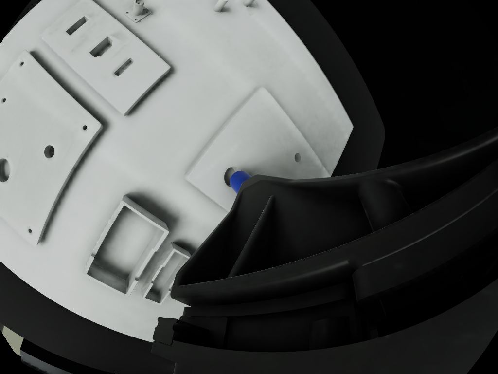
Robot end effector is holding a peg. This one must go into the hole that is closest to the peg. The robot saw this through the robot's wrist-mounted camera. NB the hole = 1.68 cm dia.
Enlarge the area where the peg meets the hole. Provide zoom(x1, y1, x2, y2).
zoom(170, 130, 270, 230)
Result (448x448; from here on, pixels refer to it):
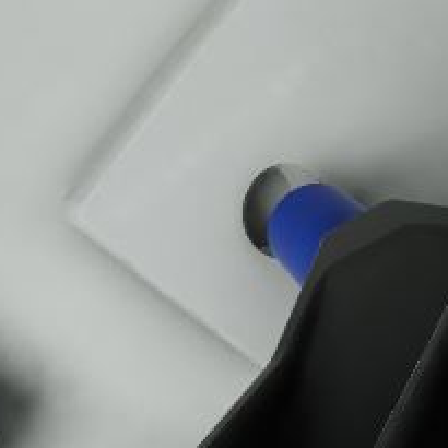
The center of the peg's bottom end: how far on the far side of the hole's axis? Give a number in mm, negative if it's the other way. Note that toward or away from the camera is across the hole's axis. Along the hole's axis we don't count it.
-1.1
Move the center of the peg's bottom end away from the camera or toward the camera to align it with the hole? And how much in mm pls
1.1 mm away
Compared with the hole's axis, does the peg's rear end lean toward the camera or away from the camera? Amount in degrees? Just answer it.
8 deg toward
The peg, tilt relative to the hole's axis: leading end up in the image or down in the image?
up
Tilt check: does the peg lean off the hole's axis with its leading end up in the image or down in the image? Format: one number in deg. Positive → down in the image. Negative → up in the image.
-12
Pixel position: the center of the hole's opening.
[286, 211]
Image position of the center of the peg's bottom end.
[312, 228]
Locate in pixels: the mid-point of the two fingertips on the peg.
[400, 259]
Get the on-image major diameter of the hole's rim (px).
95
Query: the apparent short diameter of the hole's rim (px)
83
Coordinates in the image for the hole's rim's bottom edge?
[277, 258]
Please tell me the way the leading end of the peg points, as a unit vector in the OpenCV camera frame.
[-0.35, -0.31, 0.88]
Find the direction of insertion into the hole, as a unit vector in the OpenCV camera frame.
[-0.53, -0.13, 0.84]
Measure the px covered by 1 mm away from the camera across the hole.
4.9
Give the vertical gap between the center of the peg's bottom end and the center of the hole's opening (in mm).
12.3
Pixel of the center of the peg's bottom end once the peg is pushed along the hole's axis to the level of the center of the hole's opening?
[278, 221]
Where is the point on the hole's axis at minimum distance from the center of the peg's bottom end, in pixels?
[320, 217]
